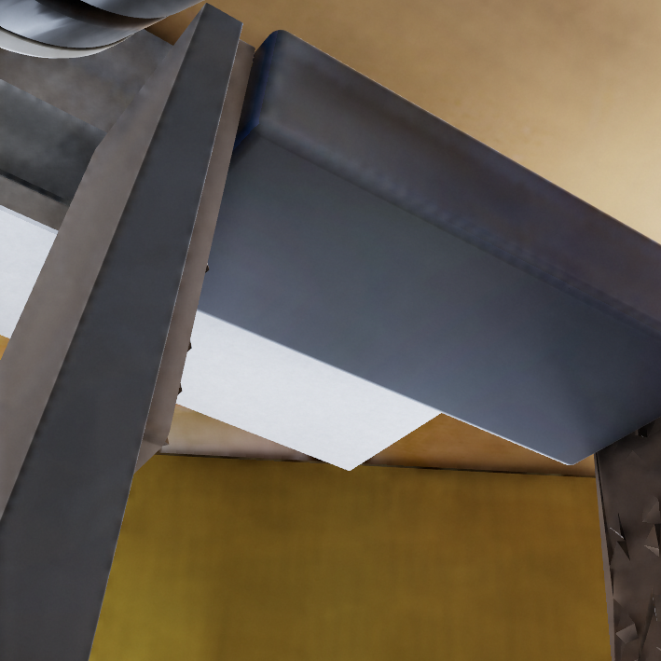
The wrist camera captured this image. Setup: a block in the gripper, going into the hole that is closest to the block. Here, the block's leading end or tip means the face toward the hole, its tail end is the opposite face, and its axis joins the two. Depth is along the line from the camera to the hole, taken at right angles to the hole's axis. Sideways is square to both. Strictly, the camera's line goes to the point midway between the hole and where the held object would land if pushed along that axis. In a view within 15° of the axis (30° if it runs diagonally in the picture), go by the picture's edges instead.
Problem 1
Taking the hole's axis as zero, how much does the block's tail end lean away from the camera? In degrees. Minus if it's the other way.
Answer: -1

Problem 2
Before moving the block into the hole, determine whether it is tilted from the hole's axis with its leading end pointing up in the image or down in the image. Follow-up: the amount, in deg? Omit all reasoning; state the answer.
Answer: down, 1°

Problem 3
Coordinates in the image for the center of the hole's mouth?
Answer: (127, 186)

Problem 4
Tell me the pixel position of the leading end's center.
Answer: (372, 336)

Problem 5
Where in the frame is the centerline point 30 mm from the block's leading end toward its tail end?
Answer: (527, 215)

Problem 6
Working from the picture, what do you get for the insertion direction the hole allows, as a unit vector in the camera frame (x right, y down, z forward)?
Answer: [-0.64, 0.51, 0.57]

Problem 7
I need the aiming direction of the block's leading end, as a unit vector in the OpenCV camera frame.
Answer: [-0.62, 0.52, 0.58]

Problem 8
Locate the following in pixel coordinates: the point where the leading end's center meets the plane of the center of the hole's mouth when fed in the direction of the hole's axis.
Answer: (250, 426)
